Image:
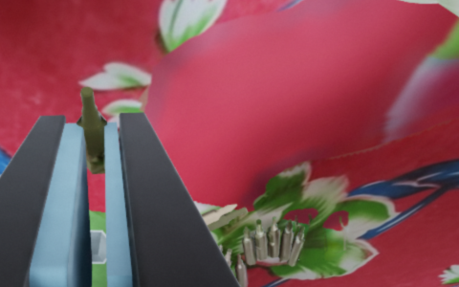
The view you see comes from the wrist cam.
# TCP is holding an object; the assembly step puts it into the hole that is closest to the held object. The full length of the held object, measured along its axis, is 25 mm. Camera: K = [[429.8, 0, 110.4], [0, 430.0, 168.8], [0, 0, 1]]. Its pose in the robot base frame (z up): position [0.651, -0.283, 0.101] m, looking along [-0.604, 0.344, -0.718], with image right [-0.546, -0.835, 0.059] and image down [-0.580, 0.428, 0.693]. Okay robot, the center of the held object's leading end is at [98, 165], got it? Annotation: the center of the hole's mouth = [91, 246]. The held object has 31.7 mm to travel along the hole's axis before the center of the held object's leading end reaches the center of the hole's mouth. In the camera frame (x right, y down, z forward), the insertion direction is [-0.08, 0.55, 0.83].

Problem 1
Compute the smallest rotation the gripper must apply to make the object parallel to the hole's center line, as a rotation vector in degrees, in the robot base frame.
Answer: [7, 6, -7]
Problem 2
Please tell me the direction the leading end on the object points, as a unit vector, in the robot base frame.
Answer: [-0.81, 0.45, -0.37]
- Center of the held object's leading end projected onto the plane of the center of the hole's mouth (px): [91, 235]
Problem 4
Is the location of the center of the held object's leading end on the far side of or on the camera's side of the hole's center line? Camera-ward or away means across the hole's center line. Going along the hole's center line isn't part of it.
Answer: Far side
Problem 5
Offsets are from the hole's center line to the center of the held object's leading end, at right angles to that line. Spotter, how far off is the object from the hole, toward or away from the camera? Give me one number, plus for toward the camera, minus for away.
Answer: -3 mm
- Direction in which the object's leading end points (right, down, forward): [0.04, 0.40, 0.91]
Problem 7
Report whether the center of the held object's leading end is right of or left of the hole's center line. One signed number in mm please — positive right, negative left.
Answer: 0
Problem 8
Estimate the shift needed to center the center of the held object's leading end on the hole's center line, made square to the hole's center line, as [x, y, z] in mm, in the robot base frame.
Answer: [-0.6, 0.4, 2.9]
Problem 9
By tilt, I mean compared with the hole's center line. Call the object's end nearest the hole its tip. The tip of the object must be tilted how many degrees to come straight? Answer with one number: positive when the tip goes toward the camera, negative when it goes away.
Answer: +10°
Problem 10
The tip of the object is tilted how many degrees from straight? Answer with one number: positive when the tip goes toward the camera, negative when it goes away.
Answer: -10°
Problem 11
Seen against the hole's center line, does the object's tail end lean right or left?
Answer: Left
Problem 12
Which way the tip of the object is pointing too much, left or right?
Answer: It points too much to the right.
